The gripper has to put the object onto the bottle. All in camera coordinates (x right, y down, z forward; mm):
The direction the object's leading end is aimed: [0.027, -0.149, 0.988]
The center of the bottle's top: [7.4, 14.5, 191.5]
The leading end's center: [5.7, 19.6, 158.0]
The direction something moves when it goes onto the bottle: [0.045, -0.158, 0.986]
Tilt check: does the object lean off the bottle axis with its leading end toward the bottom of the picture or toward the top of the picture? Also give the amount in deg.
1° down
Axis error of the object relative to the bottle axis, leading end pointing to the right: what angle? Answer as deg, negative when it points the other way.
-1
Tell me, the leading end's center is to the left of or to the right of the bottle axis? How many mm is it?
0.2 mm left
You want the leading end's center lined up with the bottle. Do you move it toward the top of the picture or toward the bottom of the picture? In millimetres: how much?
0.3 mm down
